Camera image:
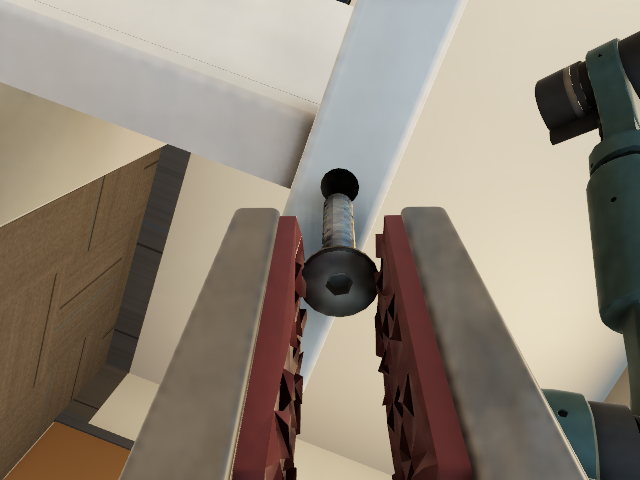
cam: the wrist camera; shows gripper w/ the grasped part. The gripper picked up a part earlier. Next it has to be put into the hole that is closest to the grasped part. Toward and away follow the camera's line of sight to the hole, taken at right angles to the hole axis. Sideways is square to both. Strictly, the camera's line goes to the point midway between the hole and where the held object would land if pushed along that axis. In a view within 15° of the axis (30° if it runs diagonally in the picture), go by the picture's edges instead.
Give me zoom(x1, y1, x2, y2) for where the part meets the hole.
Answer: zoom(250, 120, 440, 310)
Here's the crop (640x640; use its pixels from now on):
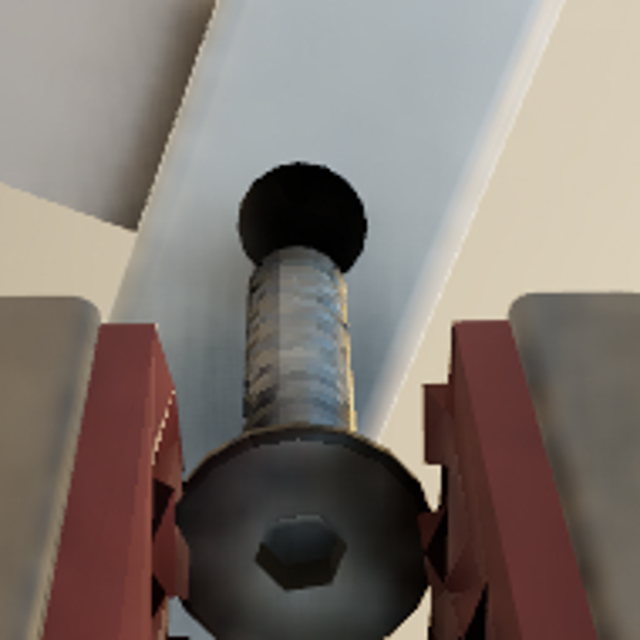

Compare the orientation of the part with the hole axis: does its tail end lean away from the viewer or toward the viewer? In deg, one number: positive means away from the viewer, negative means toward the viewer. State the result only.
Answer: 1

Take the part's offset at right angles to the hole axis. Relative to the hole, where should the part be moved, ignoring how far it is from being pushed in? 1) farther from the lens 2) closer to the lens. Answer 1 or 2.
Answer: 2

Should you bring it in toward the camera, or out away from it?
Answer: In toward the camera

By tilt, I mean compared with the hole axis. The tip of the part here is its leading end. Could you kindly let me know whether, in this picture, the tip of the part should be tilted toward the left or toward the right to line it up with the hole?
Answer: The tip should be tilted toward the right.

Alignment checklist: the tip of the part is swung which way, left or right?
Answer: left
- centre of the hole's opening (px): (302, 226)
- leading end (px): (296, 287)
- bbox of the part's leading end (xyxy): [248, 242, 344, 331]
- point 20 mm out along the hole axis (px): (241, 370)
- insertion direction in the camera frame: [0.15, -0.37, 0.92]
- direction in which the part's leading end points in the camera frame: [0.02, -0.44, 0.90]
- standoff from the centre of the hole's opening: 1 mm
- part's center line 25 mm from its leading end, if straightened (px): (214, 496)
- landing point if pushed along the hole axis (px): (297, 283)
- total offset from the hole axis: 3 mm
